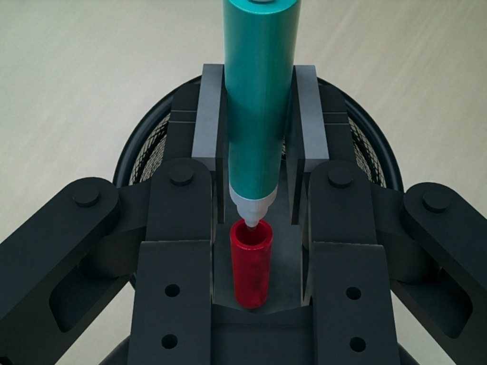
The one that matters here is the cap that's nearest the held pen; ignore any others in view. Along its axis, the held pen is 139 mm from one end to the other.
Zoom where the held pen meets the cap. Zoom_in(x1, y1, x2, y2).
zoom_in(210, 160, 310, 260)
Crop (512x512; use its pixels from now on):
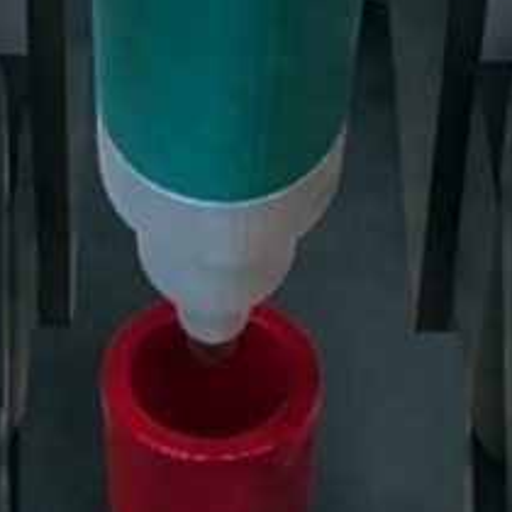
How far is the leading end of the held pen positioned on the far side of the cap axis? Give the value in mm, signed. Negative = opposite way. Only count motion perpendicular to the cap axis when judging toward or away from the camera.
+1.0
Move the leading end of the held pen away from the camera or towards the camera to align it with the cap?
Towards
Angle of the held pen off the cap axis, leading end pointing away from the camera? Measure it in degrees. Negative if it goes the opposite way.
+18.5
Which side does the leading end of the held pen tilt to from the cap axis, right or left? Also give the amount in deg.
Left, 0.7°
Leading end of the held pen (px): [211, 346]
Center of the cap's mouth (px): [211, 372]
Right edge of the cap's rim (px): [293, 373]
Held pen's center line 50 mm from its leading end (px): [225, 44]
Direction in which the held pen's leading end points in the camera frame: [0.00, 0.44, 0.90]
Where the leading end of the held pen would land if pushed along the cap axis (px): [211, 362]
